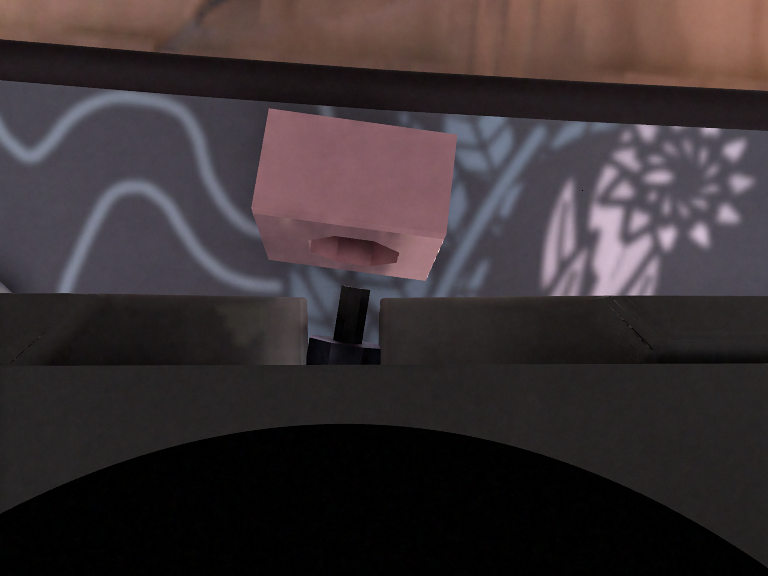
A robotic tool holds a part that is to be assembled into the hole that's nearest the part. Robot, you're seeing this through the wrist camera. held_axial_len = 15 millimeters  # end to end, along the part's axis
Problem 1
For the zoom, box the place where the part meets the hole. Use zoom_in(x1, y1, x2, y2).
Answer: zoom_in(230, 190, 450, 410)
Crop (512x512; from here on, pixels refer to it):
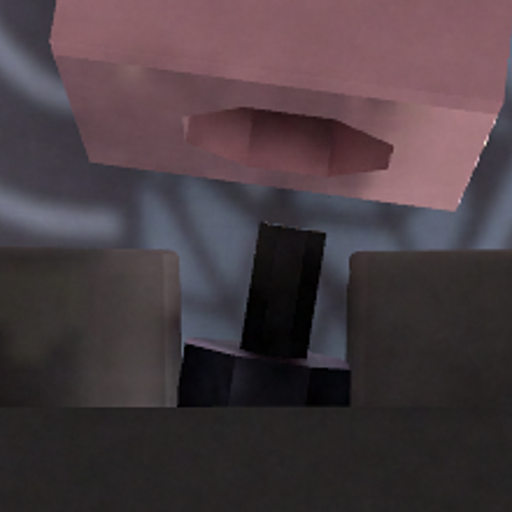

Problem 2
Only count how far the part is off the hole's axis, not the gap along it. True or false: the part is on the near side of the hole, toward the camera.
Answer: False

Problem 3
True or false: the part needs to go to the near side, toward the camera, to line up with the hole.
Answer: True

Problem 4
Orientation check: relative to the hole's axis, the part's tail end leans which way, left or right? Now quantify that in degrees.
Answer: 1° left

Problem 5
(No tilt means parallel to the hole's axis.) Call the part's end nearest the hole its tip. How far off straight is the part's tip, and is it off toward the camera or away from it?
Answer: 14°, toward the camera

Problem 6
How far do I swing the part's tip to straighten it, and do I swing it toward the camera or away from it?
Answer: 14°, away from the camera

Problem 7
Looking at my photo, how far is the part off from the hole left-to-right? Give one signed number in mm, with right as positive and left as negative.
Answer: +0.9 mm

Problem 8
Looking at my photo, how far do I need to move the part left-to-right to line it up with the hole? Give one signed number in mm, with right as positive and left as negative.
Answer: -0.9 mm
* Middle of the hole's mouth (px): x=287, y=143
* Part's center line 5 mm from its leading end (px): x=278, y=317
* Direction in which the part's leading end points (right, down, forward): [0.16, -0.99, -0.01]
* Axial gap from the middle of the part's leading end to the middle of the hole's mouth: 2.9 mm
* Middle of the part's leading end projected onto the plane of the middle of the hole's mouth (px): x=300, y=175
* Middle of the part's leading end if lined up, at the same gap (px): x=280, y=198
